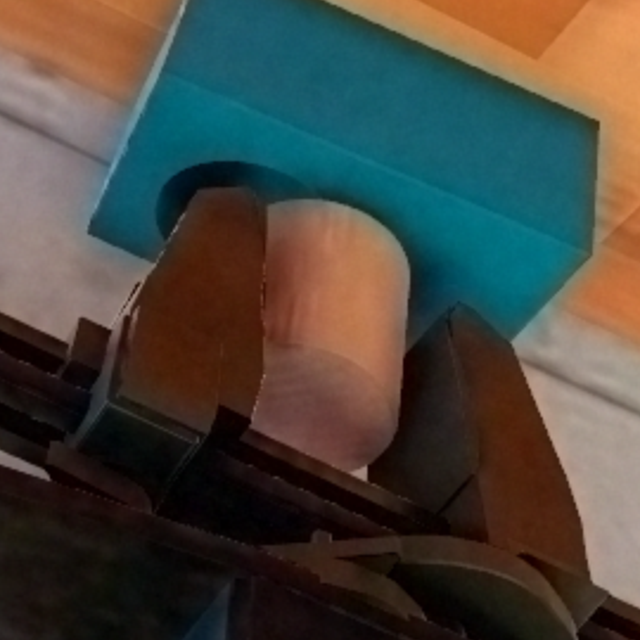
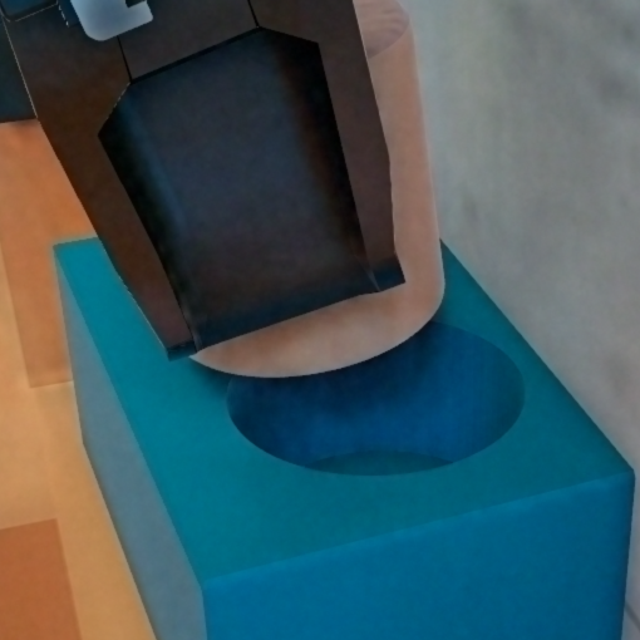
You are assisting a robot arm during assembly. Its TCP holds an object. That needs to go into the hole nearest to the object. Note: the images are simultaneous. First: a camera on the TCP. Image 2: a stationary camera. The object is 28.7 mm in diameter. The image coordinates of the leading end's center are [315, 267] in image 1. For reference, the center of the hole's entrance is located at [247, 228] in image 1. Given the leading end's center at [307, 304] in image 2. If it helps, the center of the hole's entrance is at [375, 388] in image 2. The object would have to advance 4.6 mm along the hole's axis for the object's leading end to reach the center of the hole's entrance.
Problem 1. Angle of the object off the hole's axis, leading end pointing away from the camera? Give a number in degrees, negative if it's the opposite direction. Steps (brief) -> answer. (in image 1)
If it were straight, the object would be seen about 51° from end-on
It's seen about 45° from end-on
Its back end leans 51 - 45 = 6° nearer to the camera, so its leading end points further from the camera
So: +6
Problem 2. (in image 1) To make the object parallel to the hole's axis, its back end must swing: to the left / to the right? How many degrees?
3° left
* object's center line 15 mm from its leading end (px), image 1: [304, 340]
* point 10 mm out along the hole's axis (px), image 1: [233, 277]
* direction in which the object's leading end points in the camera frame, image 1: [0.14, -0.62, 0.77]
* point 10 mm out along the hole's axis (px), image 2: [373, 300]
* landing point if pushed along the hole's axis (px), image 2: [309, 342]
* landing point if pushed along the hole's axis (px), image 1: [320, 245]
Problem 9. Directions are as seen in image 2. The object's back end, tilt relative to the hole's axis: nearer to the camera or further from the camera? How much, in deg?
1° nearer
